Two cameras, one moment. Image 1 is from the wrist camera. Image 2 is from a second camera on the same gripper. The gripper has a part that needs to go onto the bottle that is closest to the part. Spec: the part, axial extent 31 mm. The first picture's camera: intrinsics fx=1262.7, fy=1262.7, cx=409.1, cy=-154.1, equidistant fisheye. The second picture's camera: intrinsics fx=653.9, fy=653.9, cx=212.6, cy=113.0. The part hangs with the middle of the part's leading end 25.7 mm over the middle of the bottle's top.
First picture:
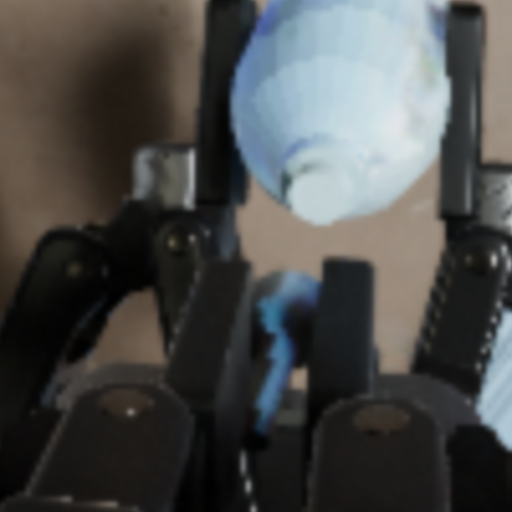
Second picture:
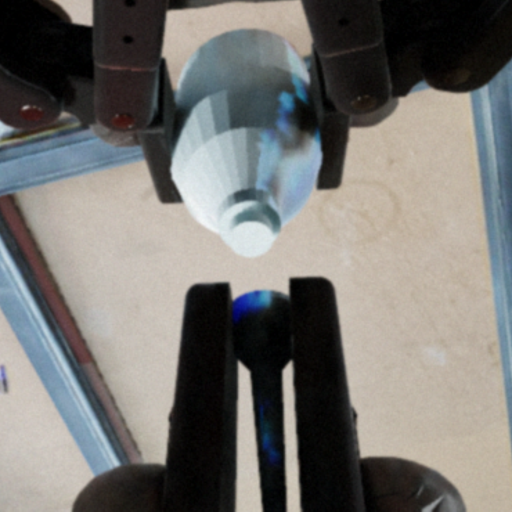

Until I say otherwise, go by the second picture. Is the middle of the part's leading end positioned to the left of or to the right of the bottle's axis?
right
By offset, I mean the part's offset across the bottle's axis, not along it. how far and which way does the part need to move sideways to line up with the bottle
1 mm left
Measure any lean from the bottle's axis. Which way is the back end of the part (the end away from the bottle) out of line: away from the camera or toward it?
Away from the camera
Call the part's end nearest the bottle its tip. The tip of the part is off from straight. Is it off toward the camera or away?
toward
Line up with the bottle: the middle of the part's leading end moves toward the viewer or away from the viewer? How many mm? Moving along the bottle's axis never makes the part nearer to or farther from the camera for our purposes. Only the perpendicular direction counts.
away, 4 mm
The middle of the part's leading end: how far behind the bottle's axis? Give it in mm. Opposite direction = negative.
-4
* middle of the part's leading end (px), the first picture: (288, 314)
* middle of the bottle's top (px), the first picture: (318, 198)
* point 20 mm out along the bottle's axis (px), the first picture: (301, 268)
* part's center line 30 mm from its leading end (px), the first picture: (255, 430)
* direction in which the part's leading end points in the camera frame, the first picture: [0.03, -0.09, 1.00]
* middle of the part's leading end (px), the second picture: (262, 316)
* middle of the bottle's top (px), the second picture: (250, 239)
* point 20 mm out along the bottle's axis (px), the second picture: (256, 310)
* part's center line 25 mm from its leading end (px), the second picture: (273, 471)
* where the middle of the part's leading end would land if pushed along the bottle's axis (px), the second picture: (254, 223)
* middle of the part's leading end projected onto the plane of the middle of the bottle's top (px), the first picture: (311, 219)
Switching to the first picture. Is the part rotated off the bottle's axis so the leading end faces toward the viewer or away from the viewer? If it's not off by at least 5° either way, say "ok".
away
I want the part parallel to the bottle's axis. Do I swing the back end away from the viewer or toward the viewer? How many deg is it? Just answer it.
away, 8°
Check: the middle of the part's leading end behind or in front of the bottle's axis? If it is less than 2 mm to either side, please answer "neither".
behind
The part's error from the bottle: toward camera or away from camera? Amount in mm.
Away from camera, 4 mm.
